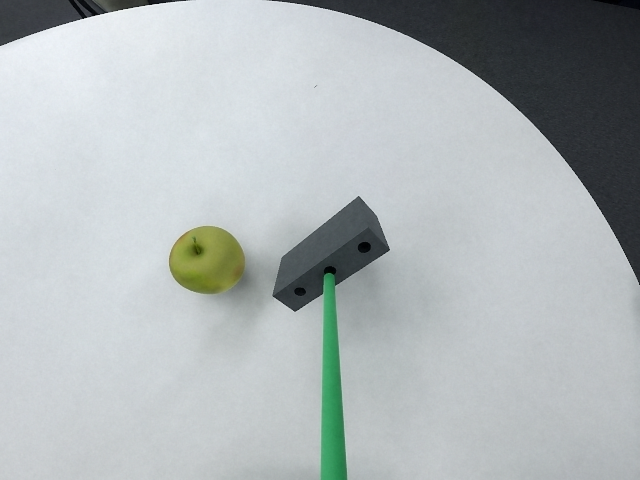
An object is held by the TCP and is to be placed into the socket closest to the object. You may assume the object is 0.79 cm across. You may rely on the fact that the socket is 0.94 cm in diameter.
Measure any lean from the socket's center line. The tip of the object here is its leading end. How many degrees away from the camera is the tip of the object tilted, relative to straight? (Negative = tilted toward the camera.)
12°
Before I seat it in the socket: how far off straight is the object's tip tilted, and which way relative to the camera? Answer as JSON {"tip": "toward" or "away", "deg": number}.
{"tip": "away", "deg": 12}
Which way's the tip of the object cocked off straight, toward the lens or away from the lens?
Away
